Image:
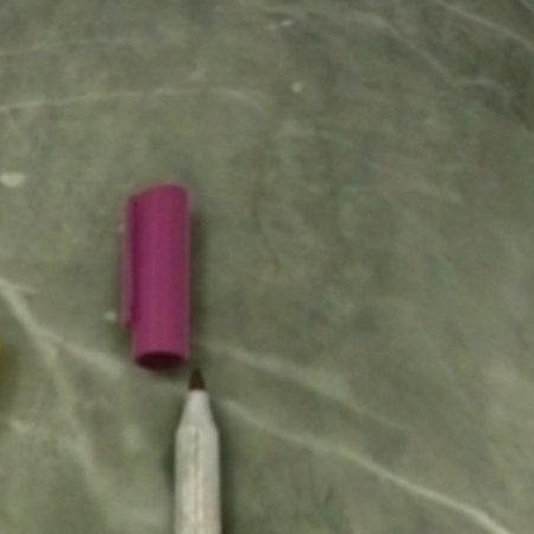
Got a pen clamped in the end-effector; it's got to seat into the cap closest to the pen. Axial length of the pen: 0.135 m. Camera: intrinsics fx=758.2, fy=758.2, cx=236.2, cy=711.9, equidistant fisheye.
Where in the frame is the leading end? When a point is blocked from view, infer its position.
(196, 368)
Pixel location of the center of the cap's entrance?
(160, 361)
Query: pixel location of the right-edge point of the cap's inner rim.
(184, 360)
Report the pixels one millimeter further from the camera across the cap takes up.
2.0
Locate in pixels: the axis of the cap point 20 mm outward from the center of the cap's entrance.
(160, 455)
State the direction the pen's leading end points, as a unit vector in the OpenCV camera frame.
[-0.01, -1.00, -0.06]
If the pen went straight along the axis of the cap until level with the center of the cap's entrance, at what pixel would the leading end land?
(196, 359)
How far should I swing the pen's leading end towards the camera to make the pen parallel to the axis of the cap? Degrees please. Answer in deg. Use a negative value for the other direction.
0
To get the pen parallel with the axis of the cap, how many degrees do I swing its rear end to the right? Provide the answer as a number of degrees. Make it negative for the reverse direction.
+1
